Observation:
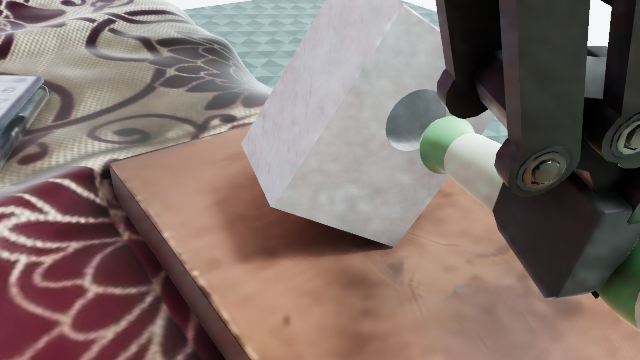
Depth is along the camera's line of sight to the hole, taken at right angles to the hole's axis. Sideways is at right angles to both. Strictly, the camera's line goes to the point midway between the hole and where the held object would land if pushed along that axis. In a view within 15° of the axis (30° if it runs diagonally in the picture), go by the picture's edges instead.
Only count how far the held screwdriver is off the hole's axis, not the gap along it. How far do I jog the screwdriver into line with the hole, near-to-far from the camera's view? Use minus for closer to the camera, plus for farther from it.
+2 mm

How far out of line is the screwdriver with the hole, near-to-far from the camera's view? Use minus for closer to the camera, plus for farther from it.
-2 mm

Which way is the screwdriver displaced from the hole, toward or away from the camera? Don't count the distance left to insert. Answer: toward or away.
toward

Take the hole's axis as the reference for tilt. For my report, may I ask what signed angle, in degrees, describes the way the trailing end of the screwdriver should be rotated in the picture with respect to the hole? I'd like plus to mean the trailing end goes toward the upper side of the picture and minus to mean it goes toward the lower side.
-5°

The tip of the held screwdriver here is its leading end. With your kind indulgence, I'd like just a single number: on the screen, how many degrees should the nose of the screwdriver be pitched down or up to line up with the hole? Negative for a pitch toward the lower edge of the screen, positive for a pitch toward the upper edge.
+5°

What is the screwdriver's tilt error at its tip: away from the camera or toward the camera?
The tip is off by 14° away from the camera.

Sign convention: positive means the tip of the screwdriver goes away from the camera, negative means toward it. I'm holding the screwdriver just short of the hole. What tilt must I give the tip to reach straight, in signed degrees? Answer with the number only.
-14

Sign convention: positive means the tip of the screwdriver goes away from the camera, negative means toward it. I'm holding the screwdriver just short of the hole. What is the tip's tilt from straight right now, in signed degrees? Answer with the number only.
14
